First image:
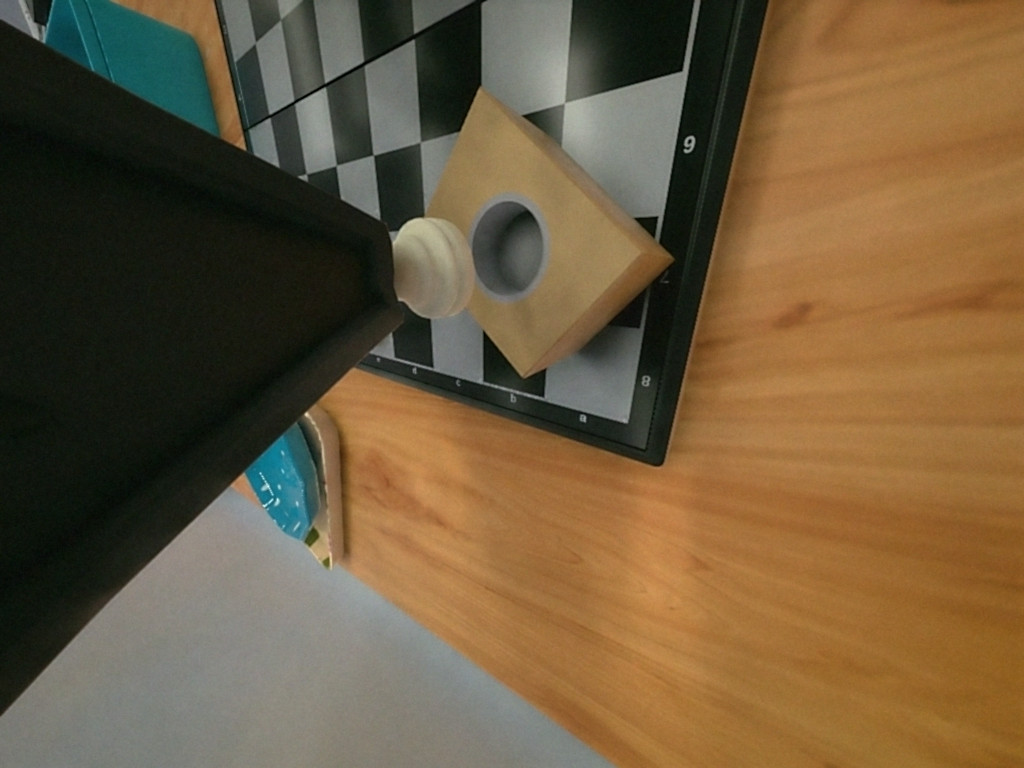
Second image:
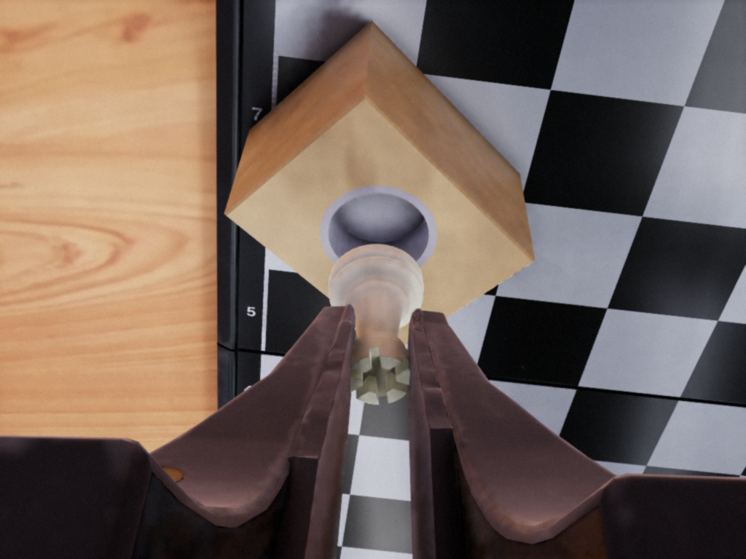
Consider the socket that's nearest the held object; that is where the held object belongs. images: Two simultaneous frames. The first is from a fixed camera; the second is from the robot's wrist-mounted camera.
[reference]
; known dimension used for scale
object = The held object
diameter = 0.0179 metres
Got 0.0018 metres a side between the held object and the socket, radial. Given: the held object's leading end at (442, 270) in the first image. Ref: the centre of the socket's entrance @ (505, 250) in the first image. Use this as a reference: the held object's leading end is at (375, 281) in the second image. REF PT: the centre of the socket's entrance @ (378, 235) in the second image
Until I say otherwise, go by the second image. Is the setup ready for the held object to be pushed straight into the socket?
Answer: No. Swing the held object's rear end 3° left and 3° away from the camera, pivoting on its leading end. Move the held object 4.7 mm away from the camera. Then push it straight in.
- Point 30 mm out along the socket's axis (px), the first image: (403, 240)
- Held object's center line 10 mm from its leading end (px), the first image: (398, 272)
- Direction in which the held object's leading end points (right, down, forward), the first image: [0.60, -0.31, 0.74]
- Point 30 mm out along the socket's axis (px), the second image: (372, 330)
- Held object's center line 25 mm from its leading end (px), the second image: (378, 371)
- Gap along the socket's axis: 21.5 mm
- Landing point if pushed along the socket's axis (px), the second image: (379, 217)
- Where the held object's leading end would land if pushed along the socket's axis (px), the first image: (505, 271)
